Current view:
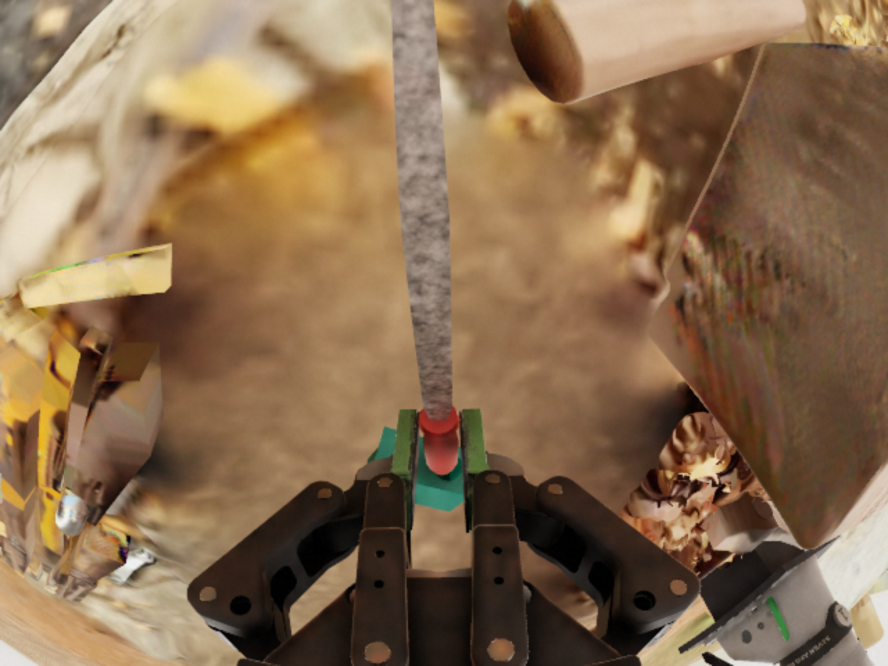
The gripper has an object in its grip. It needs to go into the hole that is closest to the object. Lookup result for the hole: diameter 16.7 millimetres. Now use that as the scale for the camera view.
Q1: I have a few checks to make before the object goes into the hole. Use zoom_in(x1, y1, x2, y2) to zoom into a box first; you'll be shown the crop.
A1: zoom_in(390, 370, 530, 510)
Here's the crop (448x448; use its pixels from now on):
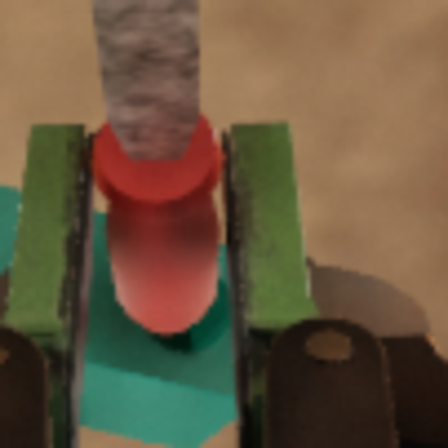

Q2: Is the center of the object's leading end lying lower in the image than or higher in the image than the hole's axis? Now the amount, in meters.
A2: lower, 0.0008 m

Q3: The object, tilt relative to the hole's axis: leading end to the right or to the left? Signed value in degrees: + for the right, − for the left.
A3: 15.5

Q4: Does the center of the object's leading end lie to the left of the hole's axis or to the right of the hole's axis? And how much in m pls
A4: left, 0.0039 m

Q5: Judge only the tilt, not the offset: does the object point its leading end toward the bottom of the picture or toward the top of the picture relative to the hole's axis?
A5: up

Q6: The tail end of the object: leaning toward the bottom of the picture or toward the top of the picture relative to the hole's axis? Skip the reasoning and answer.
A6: down
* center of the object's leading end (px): (167, 299)
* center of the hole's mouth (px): (183, 304)
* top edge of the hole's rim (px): (183, 257)
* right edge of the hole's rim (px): (233, 308)
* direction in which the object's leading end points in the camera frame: [0.02, 0.59, 0.81]
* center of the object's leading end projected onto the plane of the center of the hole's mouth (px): (161, 307)
